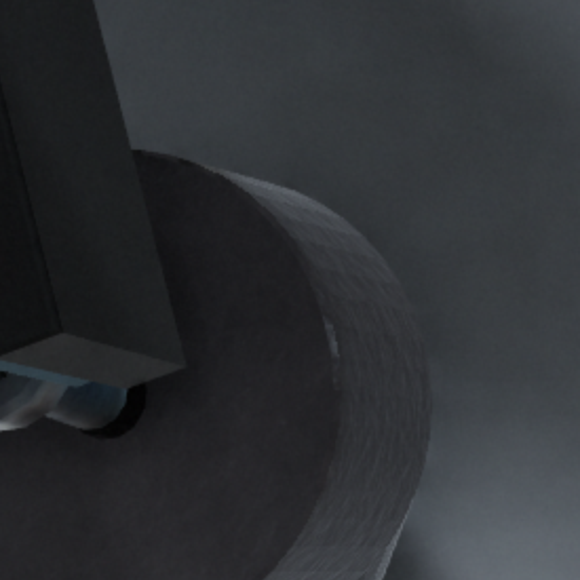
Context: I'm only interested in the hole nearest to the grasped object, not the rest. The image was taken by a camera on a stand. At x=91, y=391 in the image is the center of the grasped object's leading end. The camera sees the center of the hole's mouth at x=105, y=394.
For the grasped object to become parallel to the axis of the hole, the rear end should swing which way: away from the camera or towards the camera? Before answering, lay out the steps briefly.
Leading end at x=91, y=391
10 mm back along its center line: x=49, y=374
If it were straight, that would be at x=29, y=384
The difference has a component of 18.4 px towards the camera
At about 13.37 px/mm, that's 18.4 / 13.37 = 1.4 mm
Its rear end leans asin(1.4 / 10) = 8° that way, so its leading end points away from the camera
=> away

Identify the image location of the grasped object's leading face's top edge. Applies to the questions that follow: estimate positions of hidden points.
x=96, y=351

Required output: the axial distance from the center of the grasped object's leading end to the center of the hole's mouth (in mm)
2.3

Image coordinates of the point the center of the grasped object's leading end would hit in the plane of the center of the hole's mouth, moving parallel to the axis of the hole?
x=104, y=392

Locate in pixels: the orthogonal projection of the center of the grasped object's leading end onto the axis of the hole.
x=92, y=393

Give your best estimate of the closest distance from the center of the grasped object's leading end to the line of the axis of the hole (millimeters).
0.2
